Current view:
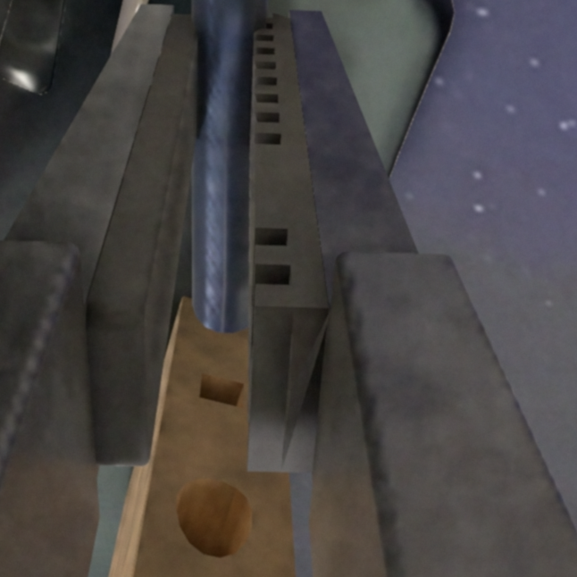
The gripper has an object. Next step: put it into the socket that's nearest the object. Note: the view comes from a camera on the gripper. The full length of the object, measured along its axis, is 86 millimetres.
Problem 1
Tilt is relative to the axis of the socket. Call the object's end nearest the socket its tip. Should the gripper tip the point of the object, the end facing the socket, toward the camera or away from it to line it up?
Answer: Toward the camera

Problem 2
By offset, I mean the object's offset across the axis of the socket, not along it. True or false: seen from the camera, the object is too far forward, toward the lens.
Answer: False

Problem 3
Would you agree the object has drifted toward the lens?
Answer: No

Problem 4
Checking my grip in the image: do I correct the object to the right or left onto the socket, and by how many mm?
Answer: Right, 6.1 mm

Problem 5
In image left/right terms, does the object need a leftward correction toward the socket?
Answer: No

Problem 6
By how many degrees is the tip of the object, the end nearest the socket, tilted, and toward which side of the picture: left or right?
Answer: 14° to the right

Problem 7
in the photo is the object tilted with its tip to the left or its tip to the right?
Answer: right

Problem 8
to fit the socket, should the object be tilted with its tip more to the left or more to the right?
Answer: left
